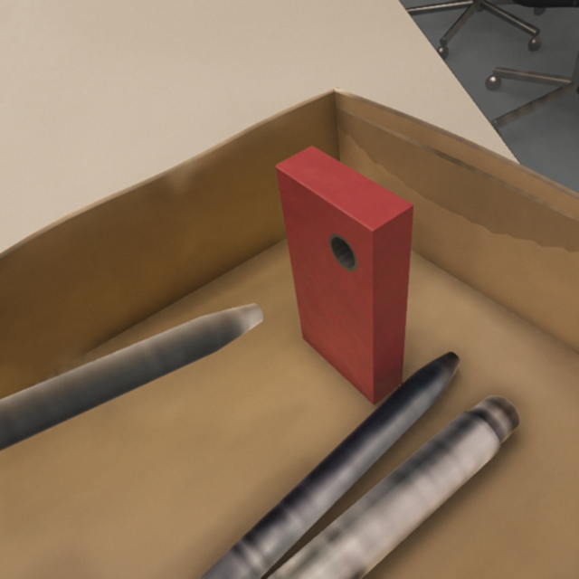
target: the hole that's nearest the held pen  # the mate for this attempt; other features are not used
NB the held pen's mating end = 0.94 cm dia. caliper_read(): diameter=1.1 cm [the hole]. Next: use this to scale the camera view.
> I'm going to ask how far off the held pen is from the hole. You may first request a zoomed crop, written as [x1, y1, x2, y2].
[170, 120, 430, 380]
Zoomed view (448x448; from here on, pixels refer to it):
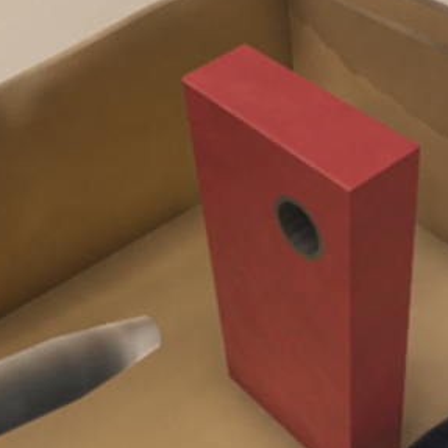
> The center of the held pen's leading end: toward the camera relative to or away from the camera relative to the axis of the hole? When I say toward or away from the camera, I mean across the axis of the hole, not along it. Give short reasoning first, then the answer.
Leading end at (151, 331), hole at (298, 228)
Gap along the axis ≈ 33.3 mm
Pushed straight in, it lands at (297, 236)
Its miss has a component of 4.8 px away from the camera
Scale that way ≈ 2.54 px/mm
Offset = 4.8 / 2.54 = 1.9 mm
=> Away
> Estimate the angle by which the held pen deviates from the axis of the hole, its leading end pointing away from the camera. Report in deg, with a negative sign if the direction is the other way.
10
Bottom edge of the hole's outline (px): (315, 254)
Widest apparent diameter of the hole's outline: 61 px
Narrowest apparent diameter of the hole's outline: 28 px
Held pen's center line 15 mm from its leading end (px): (74, 364)
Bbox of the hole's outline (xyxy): [278, 200, 319, 255]
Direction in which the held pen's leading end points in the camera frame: [0.80, -0.34, 0.50]
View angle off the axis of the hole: 63 degrees
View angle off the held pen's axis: 64 degrees
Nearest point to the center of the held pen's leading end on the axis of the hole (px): (149, 323)
